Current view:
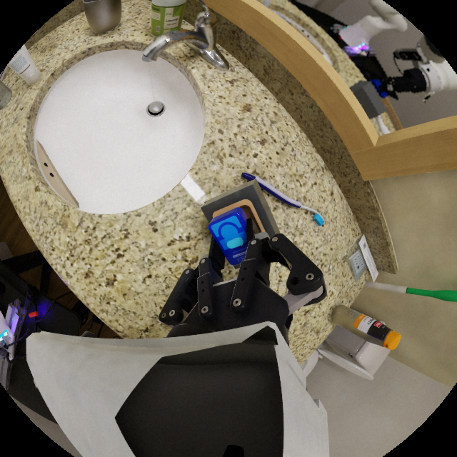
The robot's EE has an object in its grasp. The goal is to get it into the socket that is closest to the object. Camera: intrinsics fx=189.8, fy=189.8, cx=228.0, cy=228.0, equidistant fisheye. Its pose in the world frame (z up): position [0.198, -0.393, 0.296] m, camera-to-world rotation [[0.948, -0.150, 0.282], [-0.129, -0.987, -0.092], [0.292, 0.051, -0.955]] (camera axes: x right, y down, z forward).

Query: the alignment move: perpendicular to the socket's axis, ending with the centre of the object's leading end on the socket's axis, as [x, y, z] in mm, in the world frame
[2.7, -6.7, -0.8]
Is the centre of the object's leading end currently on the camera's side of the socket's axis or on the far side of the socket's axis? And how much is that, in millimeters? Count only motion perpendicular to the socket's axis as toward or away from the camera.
5.1 mm to the camera's side
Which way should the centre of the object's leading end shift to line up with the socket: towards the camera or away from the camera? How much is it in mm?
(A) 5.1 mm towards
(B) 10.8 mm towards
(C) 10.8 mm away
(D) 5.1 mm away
D
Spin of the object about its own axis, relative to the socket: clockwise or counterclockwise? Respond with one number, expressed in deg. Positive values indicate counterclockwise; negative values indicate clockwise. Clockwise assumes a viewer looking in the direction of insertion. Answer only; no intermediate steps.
1
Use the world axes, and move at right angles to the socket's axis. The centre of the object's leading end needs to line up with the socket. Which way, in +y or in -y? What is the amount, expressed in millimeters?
6.7 mm -y
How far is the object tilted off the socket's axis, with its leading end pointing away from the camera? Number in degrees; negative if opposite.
2
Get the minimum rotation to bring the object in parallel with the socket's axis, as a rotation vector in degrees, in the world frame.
[1, -3, -1]
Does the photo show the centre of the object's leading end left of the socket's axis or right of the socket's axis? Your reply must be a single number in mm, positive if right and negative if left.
-5.2
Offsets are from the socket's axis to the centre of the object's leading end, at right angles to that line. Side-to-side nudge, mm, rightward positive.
5.2 mm
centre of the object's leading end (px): (237, 233)
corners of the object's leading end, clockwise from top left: (210, 218), (240, 204), (263, 247), (233, 258)
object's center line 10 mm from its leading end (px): (235, 237)
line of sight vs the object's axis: 28°
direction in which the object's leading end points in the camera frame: [0.19, -0.43, 0.88]
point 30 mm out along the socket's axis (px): (237, 245)
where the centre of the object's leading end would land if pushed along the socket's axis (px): (240, 227)
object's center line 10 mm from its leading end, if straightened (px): (235, 237)
